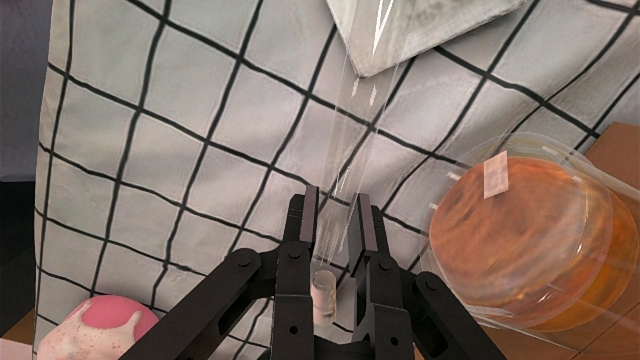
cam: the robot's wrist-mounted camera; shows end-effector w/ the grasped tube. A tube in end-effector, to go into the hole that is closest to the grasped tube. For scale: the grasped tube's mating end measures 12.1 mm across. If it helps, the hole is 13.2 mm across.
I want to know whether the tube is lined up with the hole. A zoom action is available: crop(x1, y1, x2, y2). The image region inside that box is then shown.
crop(240, 200, 380, 340)
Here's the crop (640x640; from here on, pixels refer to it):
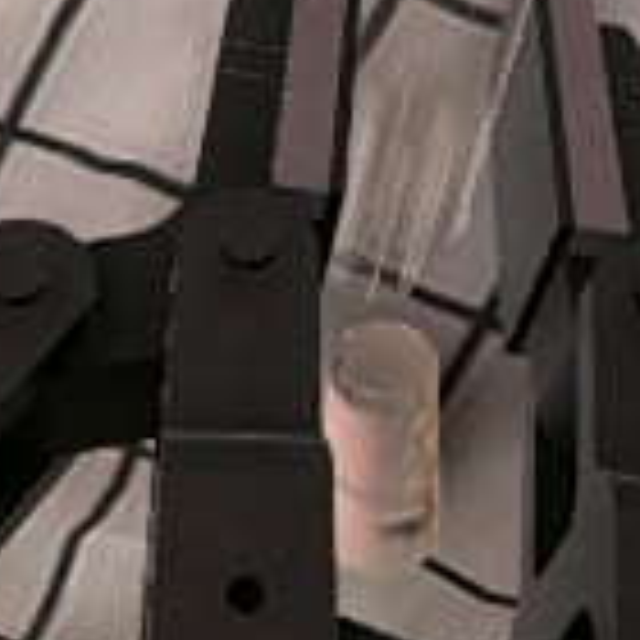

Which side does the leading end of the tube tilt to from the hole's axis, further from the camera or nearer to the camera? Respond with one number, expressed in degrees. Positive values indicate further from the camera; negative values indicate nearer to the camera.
12

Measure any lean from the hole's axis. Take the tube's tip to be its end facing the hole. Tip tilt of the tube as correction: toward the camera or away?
As correction, the tip should be tilted 12° toward the camera.

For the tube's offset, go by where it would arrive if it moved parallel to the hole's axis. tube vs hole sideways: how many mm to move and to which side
3.3 mm, right

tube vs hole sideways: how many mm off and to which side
3.3 mm, left
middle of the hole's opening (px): (387, 356)
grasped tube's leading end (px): (371, 264)
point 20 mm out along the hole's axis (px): (398, 243)
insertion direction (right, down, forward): [-0.07, 0.90, 0.42]
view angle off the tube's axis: 38 degrees
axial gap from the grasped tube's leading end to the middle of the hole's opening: 18.4 mm
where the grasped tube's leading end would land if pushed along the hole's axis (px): (361, 369)
